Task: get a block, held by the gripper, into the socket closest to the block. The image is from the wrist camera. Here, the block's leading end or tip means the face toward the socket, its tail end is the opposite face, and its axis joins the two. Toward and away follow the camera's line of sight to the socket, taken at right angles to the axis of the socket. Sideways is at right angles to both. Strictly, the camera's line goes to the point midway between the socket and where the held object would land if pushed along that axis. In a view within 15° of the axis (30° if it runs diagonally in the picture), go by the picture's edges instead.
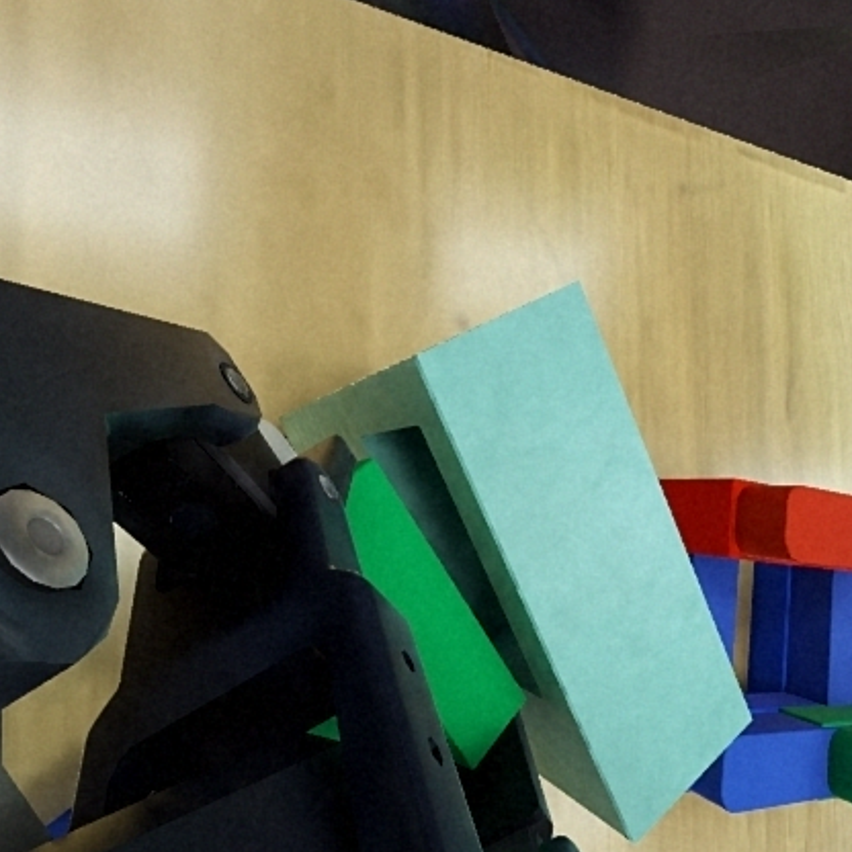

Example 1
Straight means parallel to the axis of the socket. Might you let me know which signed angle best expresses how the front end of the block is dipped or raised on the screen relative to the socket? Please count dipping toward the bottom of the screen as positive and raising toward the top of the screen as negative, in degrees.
-10°
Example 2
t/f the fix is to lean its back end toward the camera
false
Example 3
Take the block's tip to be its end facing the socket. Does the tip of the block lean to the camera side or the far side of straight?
It leans to the far side, by 7°.
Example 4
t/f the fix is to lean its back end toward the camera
false
